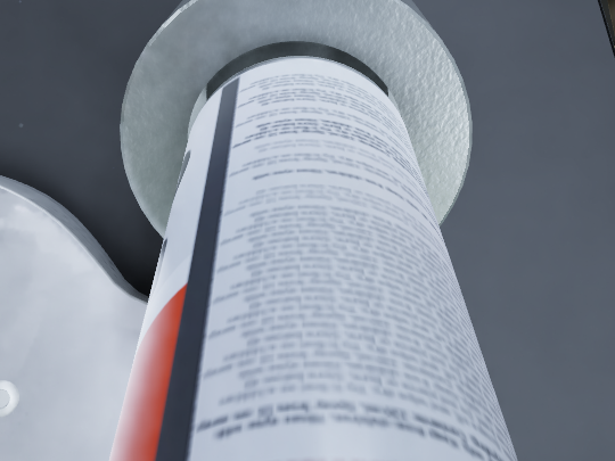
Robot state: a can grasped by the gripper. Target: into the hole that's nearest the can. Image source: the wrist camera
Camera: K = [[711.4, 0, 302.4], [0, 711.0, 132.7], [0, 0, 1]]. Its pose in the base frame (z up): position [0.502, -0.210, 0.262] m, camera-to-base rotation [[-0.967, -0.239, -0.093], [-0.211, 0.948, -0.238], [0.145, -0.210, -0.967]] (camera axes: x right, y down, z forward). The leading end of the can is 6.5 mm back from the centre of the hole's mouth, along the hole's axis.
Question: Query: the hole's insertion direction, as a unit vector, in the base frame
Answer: [0.00, -0.57, -0.82]

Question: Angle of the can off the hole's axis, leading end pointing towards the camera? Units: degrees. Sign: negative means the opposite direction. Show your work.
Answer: If it were straight, the can would be seen about 23° from end-on
It's seen about 30° from end-on
Its rear end leans 30 - 23 = 7° further from the camera, so its leading end points nearer to the camera
So: +7

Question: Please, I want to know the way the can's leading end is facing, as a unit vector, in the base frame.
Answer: [0.05, -0.65, -0.76]

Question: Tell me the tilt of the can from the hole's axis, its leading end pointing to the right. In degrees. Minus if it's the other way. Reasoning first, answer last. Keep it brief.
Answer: Leading end at (298, 155)
50 mm back along its center line: (303, 294)
If it were straight, that would be at (296, 268)
The difference has a component of 7.7 px to the right
At about 5.67 px/mm, that's 7.7 / 5.67 = 1.4 mm
Its rear end leans asin(1.4 / 50) = 2° that way, so its leading end points to the left
So: -2
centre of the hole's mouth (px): (296, 147)
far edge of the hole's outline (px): (294, 242)
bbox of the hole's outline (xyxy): [188, 41, 404, 241]
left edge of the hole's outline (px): (187, 144)
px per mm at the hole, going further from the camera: 3.7
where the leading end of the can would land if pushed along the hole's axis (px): (298, 145)
